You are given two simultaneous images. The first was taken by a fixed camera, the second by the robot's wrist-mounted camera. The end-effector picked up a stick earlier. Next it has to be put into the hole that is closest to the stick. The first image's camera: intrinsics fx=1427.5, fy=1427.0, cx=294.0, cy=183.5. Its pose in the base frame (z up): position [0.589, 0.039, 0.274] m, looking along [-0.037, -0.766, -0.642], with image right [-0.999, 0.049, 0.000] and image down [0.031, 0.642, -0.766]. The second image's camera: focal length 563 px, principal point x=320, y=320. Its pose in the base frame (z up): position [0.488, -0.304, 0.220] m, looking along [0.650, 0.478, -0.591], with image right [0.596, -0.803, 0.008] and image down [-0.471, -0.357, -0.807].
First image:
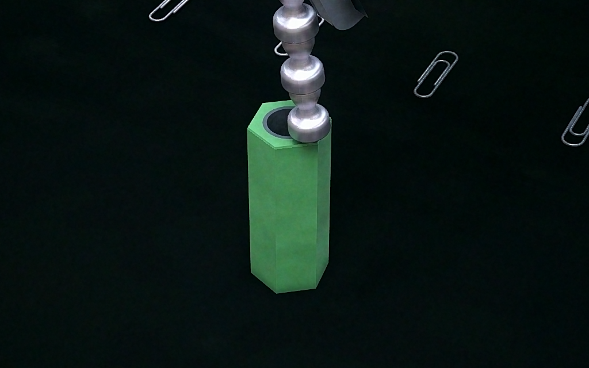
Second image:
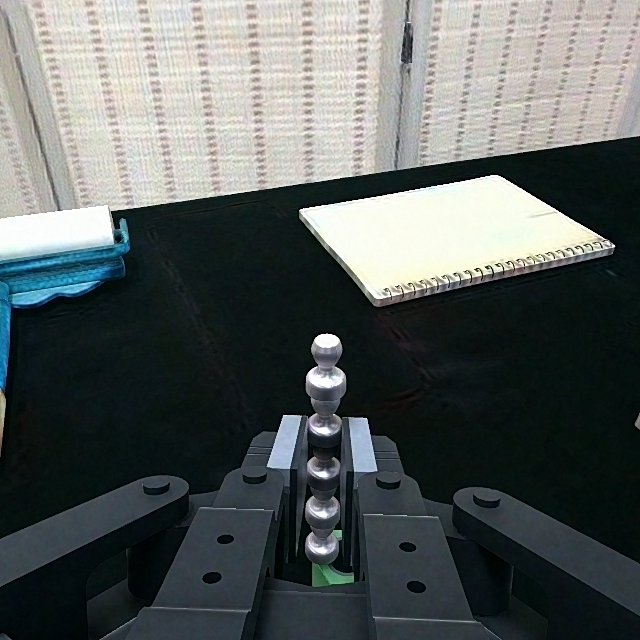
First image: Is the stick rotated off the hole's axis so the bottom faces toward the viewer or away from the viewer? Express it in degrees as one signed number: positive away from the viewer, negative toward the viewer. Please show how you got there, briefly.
If it were straight, the stick would be seen about 52° from end-on
It's seen about 48° from end-on
Its upper end leans 52 - 48 = 4° toward the viewer, so its bottom points away from the viewer
Answer: 4
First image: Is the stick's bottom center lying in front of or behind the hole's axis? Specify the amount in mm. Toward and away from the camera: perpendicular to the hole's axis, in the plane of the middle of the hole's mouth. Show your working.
The first image: bottom at x=309, y=129, hole at x=289, y=122
The second image: bottom at x=321, y=551, hole at x=346, y=555
Let g be the gap along the axis, d the offset away from the first image's camera, and s the offset to the right in the first image
s ≈ 5.1 mm
In the first image it looks -1.8 mm out along the axis: 0.79 g + 0.61 d - 0.01 s = -1.8
In the second image it looks 0.6 mm out along the axis: 0.52 g - 0.48 d - 0.71 s = 0.6
Solving: g = 2.5 mm, d = -6.1 mm
Answer: 6.1 mm in front
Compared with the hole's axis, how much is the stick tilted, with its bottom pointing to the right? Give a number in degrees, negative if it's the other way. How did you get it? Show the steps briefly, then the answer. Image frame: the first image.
Bottom at x=309, y=129
30 mm back along its center line: x=297, y=36
If it were straight, that would be at x=310, y=29
The difference has a component of 13.1 px to the left
At about 4.2 px/mm, that's 13.1 / 4.2 = 3.1 mm
Its upper end leans asin(3.1 / 30) = 6° that way, so its bottom points to the right
Answer: 6
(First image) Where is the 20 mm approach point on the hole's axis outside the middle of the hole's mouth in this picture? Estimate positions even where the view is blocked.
x=289, y=58
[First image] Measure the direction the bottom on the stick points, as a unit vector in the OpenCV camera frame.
[0.10, 0.71, 0.69]
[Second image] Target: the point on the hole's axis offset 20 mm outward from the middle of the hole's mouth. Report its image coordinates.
x=348, y=518
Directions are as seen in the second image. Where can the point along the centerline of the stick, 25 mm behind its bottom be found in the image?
x=323, y=494
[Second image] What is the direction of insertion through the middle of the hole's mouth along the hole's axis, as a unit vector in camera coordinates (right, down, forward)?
[-0.01, 0.81, 0.59]
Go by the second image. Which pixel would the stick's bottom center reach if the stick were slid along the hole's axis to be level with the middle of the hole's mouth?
x=321, y=555
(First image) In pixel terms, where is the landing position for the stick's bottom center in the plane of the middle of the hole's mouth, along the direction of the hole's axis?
x=309, y=137
